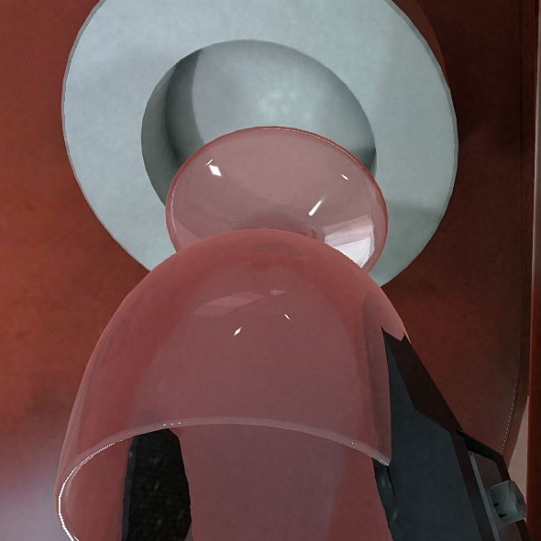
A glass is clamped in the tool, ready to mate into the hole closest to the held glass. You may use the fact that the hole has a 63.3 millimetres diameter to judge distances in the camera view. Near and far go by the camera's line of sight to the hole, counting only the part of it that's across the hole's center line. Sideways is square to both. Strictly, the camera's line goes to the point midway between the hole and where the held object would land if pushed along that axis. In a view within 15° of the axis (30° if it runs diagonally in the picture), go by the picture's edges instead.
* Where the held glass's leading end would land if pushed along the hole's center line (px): (281, 212)
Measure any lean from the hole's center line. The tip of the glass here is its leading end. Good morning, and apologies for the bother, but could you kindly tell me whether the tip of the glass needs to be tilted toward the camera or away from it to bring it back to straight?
Away
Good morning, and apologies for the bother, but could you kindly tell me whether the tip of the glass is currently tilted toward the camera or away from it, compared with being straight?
Toward
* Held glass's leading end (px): (278, 222)
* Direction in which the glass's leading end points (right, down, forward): [-0.01, -0.65, 0.76]
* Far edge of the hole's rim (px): (228, 252)
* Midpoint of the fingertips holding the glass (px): (253, 351)
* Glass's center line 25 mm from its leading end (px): (271, 282)
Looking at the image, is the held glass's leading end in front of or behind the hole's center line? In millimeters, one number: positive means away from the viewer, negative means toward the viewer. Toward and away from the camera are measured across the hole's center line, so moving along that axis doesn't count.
12
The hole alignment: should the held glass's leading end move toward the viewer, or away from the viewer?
Toward
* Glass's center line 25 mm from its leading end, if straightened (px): (262, 274)
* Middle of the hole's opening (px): (258, 161)
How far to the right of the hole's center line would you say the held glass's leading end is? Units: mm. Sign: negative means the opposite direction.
10
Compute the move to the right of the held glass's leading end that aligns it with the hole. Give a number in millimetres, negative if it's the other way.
-10
